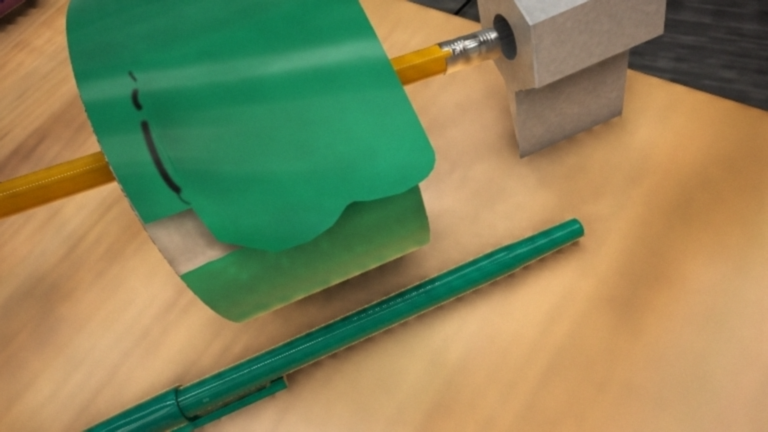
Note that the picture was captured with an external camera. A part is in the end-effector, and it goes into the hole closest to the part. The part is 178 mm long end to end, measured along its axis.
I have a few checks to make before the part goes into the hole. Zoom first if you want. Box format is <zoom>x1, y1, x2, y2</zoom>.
<zoom>390, 0, 560, 170</zoom>
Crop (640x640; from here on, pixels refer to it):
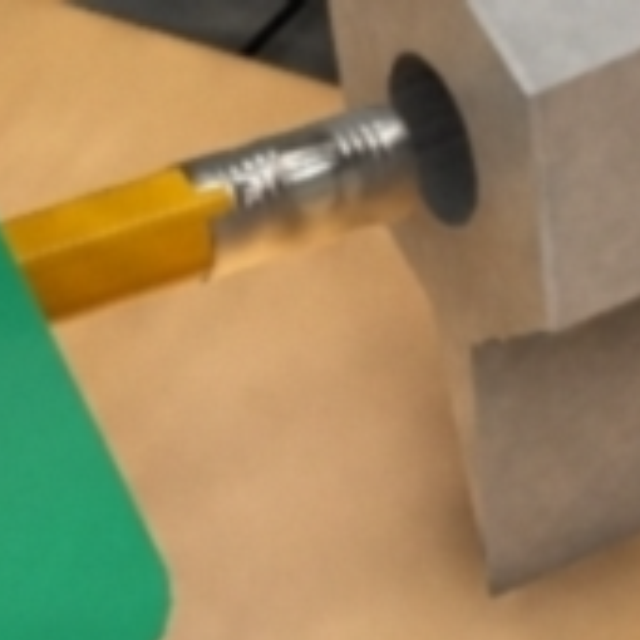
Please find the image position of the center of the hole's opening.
(431, 140)
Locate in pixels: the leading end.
(388, 161)
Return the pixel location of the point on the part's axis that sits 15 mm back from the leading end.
(188, 226)
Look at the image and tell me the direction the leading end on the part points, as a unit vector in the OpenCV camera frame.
[0.92, -0.35, 0.19]
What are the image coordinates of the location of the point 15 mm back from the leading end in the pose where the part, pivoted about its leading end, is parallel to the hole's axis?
(186, 248)
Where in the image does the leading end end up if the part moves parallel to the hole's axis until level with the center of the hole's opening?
(436, 141)
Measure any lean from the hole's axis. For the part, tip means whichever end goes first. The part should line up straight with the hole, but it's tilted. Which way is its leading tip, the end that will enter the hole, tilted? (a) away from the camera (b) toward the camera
a
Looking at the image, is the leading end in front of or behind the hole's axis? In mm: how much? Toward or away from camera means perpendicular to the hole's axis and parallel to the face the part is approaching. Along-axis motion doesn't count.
0.8 mm in front
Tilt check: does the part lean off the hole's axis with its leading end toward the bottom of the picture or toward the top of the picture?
Down
